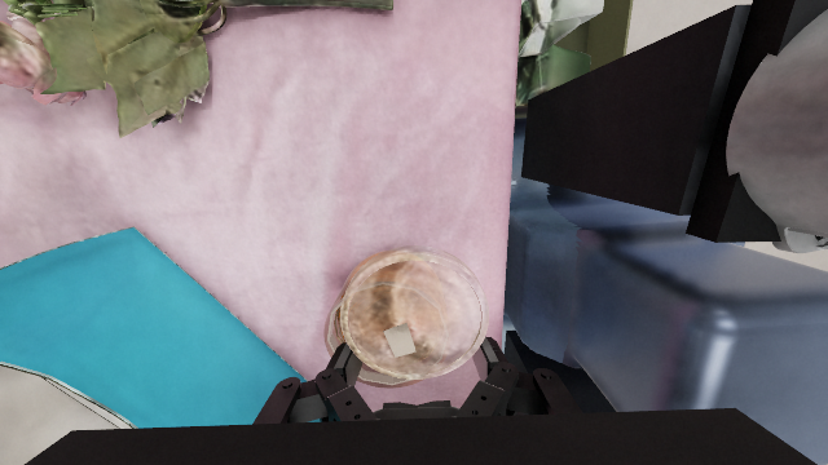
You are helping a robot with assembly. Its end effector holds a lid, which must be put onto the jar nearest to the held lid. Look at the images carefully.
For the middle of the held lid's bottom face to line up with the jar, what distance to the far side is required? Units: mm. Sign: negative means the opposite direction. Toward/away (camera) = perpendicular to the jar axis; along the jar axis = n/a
+23.5

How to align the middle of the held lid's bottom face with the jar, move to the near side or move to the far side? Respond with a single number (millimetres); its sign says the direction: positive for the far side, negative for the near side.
+23.5

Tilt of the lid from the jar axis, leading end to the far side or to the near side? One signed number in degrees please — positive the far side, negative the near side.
-0.6

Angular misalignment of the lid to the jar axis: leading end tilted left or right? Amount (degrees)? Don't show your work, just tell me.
Left, 0.8 deg
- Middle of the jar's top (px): x=387, y=337
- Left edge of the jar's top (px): x=327, y=332
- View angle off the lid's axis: 34.2 deg
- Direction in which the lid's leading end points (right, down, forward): [-0.01, -0.30, 0.95]
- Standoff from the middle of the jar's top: 3.3 mm
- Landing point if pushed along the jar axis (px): x=414, y=308
